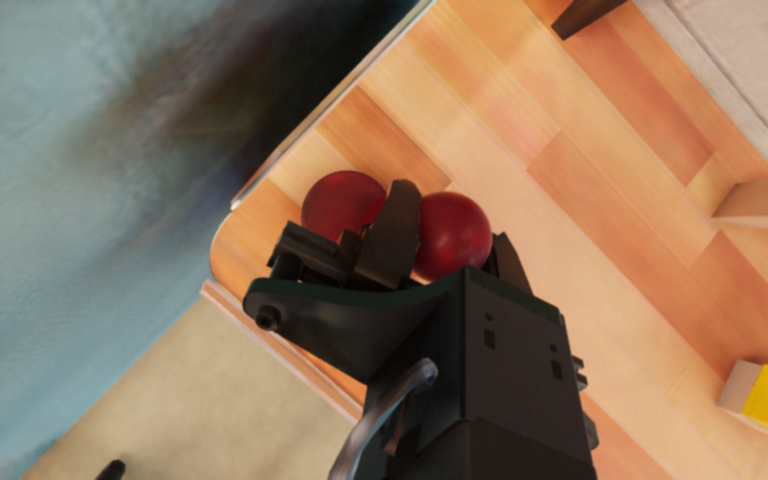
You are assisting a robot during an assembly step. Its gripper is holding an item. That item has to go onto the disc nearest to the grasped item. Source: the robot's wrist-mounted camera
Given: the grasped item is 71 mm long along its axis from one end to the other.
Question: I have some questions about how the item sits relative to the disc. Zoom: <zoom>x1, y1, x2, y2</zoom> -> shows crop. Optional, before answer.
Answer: <zoom>200, 60, 560, 420</zoom>
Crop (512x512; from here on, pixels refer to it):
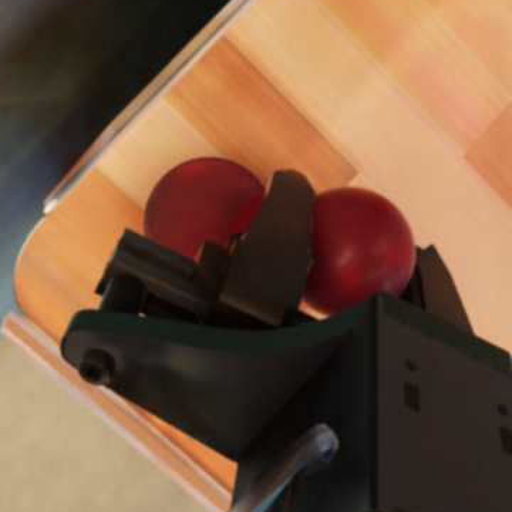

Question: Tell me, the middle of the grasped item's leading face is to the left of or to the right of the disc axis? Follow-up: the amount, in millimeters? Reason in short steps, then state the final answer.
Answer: Leading end at (286, 251), disc at (211, 223)
Gap along the axis ≈ 0.9 mm
Pushed straight on, it lands at (285, 251)
Its miss has a component of 73.7 px to the right
Scale that way ≈ 3.22 px/mm
Offset = 73.7 / 3.22 = 22.9 mm
Answer: right, 22.9 mm

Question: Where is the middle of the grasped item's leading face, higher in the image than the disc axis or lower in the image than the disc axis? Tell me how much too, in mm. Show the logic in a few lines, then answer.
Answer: Leading end at (286, 251), disc at (211, 223)
Gap along the axis ≈ 0.9 mm
Pushed straight on, it lands at (285, 251)
Its miss has a component of 27.3 px toward the bottom of the picture
Scale that way ≈ 3.3 px/mm
Offset = 27.3 / 3.3 = 8.3 mm
Answer: lower, 8.3 mm
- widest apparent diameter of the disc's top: 134 px
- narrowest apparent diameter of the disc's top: 131 px
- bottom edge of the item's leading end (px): (286, 314)
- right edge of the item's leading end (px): (346, 251)
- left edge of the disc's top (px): (143, 223)
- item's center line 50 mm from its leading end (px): (341, 253)
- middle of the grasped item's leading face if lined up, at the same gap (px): (212, 223)
